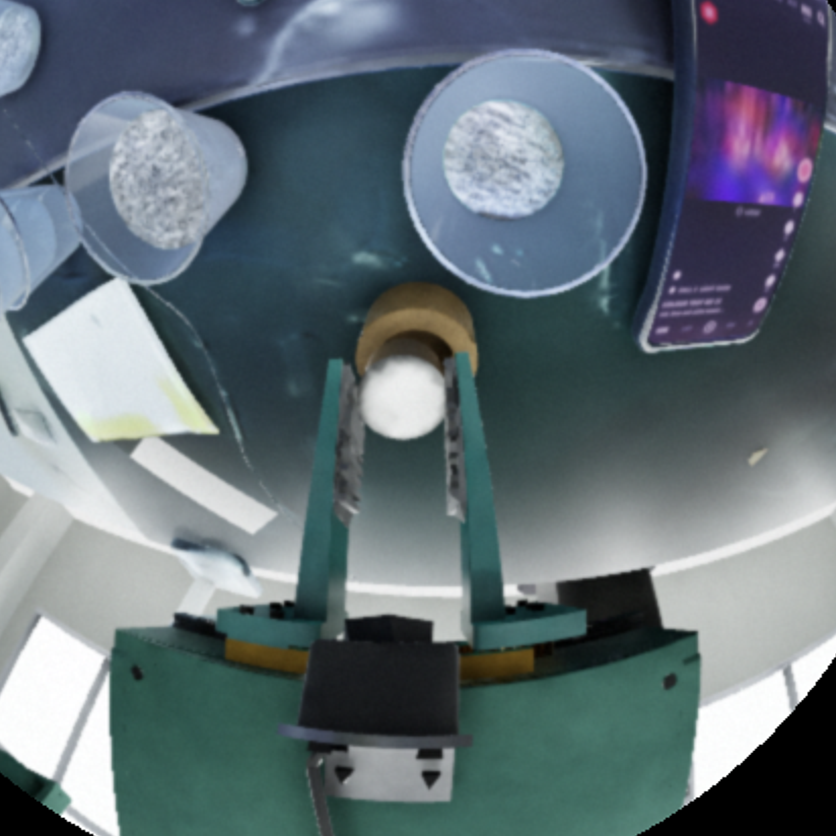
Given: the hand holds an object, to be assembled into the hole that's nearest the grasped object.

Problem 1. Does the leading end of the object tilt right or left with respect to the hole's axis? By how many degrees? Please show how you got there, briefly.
Leading end at (404, 373)
20 mm back along its center line: (402, 398)
If it were straight, that would be at (399, 408)
The difference has a component of 2.0 px right
At about 3.06 px/mm, that's 2.0 / 3.06 = 0.7 mm
Its rear end leans asin(0.7 / 20) = 2° that way, so its leading end points left
Answer: left, 2 deg
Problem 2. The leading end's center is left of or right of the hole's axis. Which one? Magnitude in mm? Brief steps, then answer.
Leading end at (404, 373), hole at (416, 363)
Gap along the axis ≈ 4.5 mm
Pushed straight in, it lands at (404, 366)
Its miss has a component of 10.7 px left
Scale that way ≈ 2.64 px/mm
Offset = 10.7 / 2.64 = 4.1 mm
Answer: left, 4.1 mm
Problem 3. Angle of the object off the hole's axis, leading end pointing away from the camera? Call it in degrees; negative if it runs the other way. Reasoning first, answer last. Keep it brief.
Leading end at (404, 373)
20 mm back along its center line: (402, 398)
If it were straight, that would be at (399, 408)
The difference has a component of 9.8 px toward the camera
At about 2.32 px/mm, that's 9.8 / 2.32 = 4.2 mm
Its rear end leans asin(4.2 / 20) = 12° that way, so its leading end points away from the camera
Answer: 12
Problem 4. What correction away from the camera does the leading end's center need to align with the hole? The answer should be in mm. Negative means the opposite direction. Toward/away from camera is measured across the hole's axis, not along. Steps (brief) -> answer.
Leading end at (404, 373), hole at (416, 363)
Gap along the axis ≈ 4.5 mm
Pushed straight in, it lands at (404, 366)
Its miss has a component of 3.8 px away from the camera
Scale that way ≈ 2.17 px/mm
Offset = 3.8 / 2.17 = 1.8 mm
Answer: -1.8
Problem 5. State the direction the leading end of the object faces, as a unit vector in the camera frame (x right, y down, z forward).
[0.12, -0.31, 0.94]
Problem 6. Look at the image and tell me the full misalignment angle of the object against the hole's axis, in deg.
12 deg
